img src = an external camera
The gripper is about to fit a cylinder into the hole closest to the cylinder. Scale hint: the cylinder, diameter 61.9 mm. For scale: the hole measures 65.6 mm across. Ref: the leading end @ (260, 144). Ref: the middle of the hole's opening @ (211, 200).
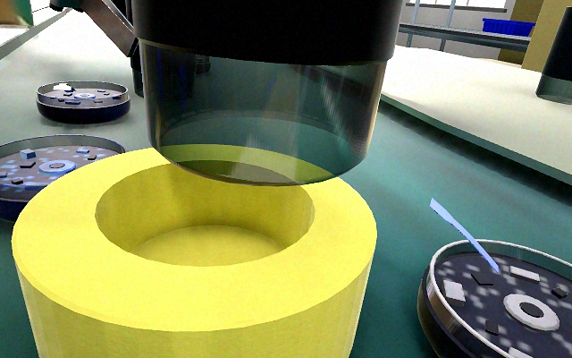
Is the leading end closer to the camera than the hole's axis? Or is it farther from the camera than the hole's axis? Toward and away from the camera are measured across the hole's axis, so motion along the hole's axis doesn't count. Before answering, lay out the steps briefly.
Leading end at (260, 144), hole at (211, 200)
Gap along the axis ≈ 21.9 mm
Pushed straight in, it lands at (255, 212)
Its miss has a component of 10.7 px closer to the camera
Scale that way ≈ 1.6 px/mm
Offset = 10.7 / 1.6 = 6.7 mm
Answer: Closer

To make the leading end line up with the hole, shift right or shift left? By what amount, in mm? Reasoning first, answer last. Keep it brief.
Leading end at (260, 144), hole at (211, 200)
Gap along the axis ≈ 21.9 mm
Pushed straight in, it lands at (255, 212)
Its miss has a component of 45.2 px right
Scale that way ≈ 3.27 px/mm
Offset = 45.2 / 3.27 = 13.8 mm
Answer: Left, 13.8 mm

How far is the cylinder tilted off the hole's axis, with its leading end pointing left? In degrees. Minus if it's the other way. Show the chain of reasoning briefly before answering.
Leading end at (260, 144)
30 mm back along its center line: (267, 28)
If it were straight, that would be at (268, 28)
The difference has a component of 0.7 px left
At about 4.07 px/mm, that's 0.7 / 4.07 = 0.2 mm
Its rear end leans asin(0.2 / 30) = 0° that way
Answer: 0

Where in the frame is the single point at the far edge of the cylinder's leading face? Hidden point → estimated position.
(256, 116)

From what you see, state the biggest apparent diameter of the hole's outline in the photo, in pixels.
219 px

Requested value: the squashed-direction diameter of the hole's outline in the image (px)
106 px

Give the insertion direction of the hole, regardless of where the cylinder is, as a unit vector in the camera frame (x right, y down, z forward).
[-0.09, 0.90, 0.42]

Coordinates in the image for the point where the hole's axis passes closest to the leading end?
(211, 133)
